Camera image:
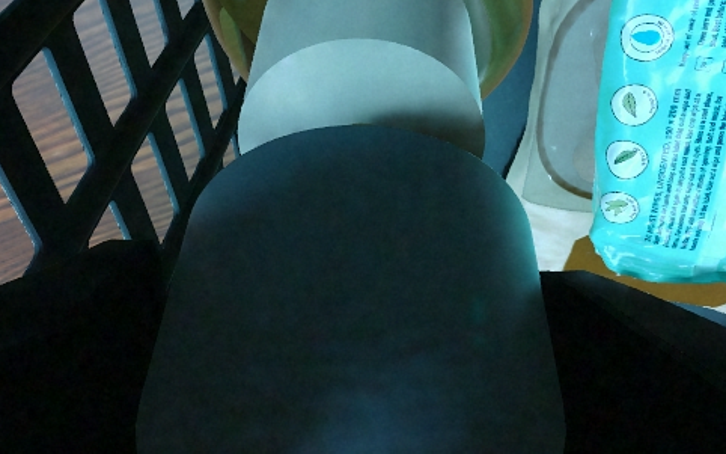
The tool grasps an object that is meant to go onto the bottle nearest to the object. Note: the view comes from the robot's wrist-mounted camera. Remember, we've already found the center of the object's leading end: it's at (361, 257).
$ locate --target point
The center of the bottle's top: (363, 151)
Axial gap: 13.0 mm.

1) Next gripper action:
Shift the object 0.003 m toward the camera. Then guide it straight on.
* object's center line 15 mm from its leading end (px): (356, 393)
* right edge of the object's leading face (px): (529, 261)
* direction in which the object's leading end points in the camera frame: [-0.03, -0.64, 0.76]
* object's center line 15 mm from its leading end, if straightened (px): (357, 392)
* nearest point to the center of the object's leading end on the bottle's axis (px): (360, 236)
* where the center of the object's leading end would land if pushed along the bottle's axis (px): (364, 172)
